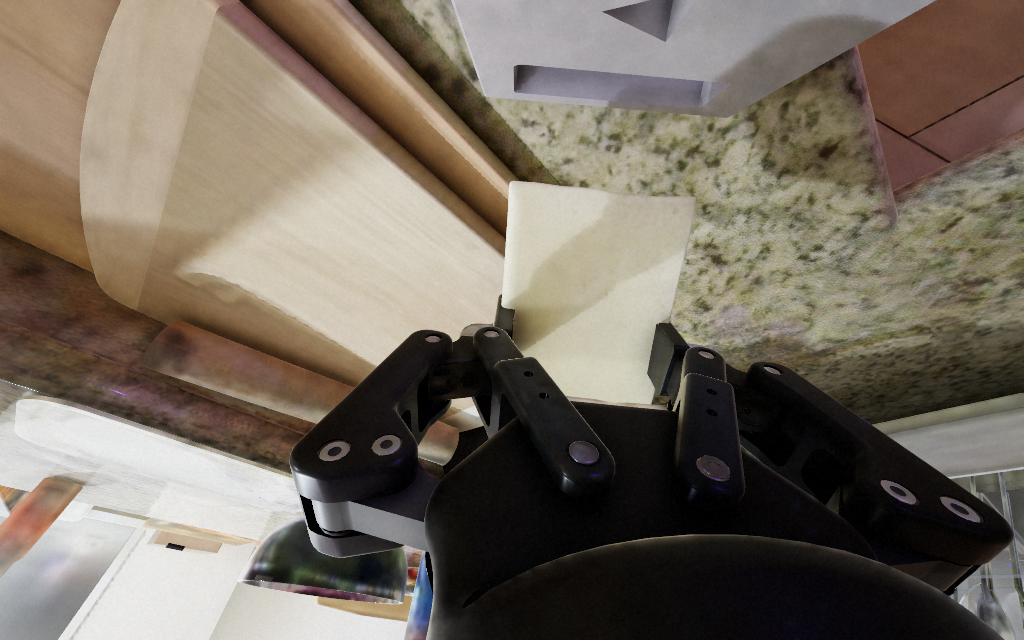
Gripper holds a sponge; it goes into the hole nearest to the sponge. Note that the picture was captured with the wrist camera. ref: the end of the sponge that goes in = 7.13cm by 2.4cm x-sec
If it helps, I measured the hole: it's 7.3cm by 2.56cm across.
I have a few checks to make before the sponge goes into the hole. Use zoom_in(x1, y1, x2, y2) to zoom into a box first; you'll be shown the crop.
zoom_in(240, 0, 760, 520)
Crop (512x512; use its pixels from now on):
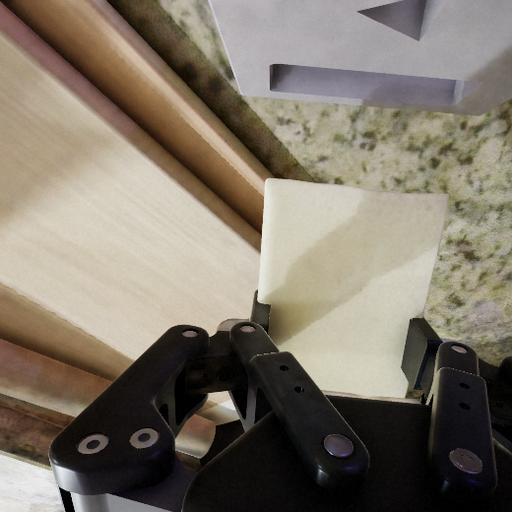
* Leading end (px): [352, 187]
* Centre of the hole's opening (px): [367, 86]
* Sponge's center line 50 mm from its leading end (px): [335, 307]
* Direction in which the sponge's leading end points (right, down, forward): [0.09, -0.96, -0.27]
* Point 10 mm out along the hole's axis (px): [363, 117]
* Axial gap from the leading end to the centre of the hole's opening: 34 mm
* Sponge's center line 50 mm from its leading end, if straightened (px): [334, 307]
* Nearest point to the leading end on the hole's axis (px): [352, 186]
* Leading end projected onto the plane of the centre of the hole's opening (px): [366, 91]
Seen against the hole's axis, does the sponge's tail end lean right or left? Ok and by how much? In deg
0 degrees
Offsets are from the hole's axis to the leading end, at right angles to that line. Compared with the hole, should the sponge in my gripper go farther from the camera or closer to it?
It should go closer to the camera.
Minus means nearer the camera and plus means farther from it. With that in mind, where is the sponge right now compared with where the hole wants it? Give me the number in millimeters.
+5 mm
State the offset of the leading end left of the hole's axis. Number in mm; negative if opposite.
0
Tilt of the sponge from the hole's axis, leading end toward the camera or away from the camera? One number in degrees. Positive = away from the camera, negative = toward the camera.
-1
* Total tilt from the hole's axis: 1 degree
